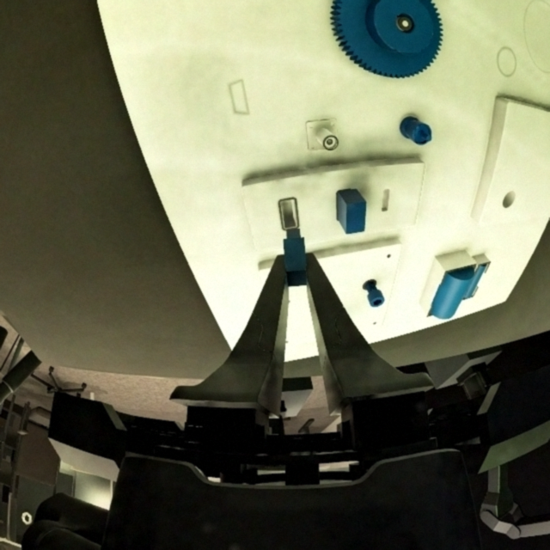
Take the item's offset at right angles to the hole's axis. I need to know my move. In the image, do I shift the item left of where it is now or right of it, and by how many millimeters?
Right of it, 2 mm

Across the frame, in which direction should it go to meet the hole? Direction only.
right

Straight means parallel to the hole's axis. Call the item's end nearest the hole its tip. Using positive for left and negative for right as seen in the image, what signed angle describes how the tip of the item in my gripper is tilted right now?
-8°

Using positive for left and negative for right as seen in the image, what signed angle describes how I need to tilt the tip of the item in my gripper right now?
8°

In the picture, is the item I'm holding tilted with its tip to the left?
No

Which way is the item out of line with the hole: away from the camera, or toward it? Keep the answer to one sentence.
It is out of line toward the camera.
